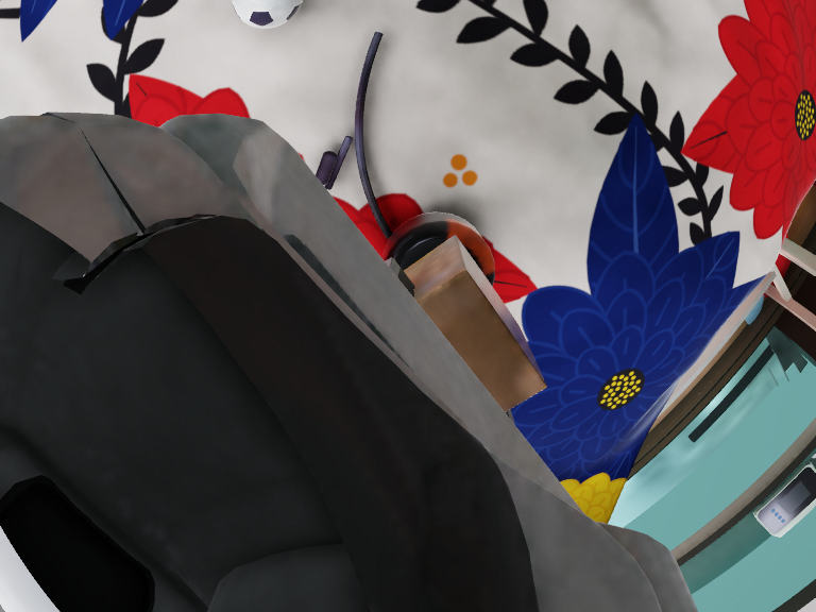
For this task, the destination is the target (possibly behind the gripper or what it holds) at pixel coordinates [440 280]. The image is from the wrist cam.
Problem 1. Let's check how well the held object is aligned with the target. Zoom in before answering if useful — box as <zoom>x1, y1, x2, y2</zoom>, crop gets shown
<zoom>320, 150, 570, 400</zoom>
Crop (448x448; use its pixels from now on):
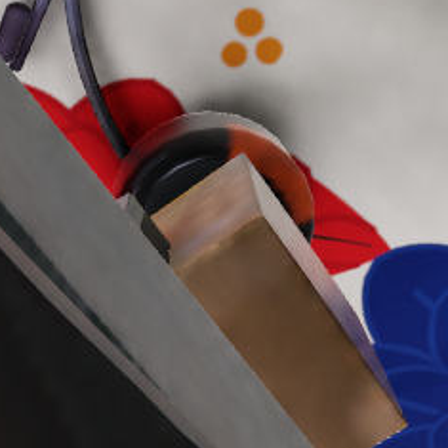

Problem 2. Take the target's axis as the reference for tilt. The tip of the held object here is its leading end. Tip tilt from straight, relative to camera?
9° away from the camera.

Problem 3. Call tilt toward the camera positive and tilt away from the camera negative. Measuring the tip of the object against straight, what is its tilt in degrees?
-9°

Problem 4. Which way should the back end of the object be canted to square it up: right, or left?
It should be canted right.

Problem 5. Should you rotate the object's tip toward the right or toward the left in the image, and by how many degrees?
Toward the left, 4°

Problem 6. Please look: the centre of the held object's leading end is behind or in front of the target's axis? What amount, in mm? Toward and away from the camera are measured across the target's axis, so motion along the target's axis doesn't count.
10.2 mm behind

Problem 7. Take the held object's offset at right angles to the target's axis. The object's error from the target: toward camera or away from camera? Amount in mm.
Away from camera, 10.2 mm.

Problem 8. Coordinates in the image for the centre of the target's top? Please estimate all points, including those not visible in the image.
(215,235)

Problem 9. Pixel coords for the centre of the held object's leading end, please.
(216,295)

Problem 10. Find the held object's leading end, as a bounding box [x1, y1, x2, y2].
[70, 151, 358, 418]

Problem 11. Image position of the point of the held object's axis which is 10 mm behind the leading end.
(217,310)

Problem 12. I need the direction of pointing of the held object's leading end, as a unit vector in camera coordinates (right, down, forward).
[0.05, -0.38, 0.93]

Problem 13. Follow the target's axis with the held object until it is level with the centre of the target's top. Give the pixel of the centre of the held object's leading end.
(209,268)

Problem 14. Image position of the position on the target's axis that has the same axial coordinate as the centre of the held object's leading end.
(223,260)

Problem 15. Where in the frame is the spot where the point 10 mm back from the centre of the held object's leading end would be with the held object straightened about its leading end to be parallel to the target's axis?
(221,314)

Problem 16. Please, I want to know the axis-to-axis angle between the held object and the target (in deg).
10

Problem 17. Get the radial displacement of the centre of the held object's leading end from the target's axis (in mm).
11.2
